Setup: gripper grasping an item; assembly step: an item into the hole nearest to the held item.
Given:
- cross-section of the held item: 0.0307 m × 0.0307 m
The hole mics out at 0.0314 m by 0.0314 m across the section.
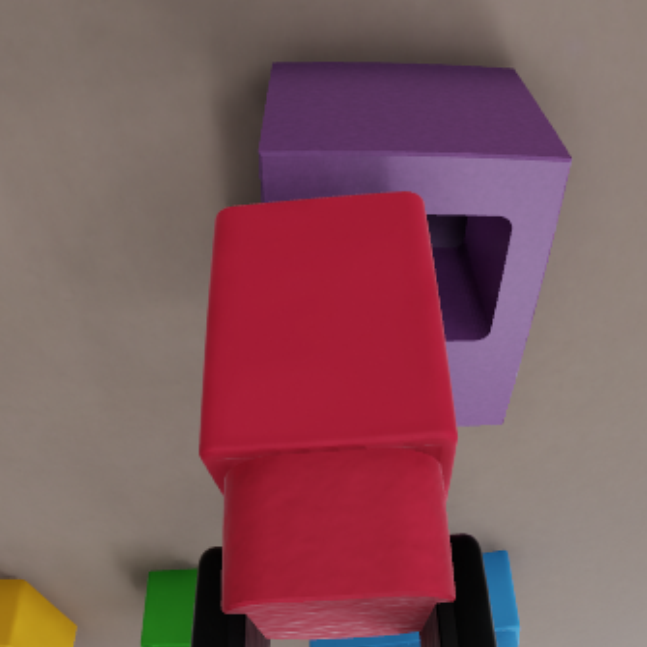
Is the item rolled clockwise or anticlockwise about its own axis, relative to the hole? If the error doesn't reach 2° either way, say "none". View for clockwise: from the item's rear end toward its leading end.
anticlockwise

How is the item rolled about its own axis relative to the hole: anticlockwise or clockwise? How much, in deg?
6° anticlockwise

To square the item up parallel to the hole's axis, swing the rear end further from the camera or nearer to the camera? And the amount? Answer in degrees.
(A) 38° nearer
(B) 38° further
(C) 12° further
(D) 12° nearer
D

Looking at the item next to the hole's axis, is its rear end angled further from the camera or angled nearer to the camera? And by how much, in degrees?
12° further

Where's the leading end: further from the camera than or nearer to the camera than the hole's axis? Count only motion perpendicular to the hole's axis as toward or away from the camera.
nearer

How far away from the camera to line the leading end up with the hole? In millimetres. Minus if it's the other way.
18

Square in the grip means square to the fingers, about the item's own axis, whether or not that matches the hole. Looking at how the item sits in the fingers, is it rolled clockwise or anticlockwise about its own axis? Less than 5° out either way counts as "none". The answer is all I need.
none
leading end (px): (326,265)
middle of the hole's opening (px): (422,282)
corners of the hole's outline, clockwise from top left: (342,214), (514,216), (488,340), (339,342)
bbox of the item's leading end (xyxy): [211, 187, 424, 329]
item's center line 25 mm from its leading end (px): (332,403)
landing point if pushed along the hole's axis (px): (325,213)
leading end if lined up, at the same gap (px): (432,337)
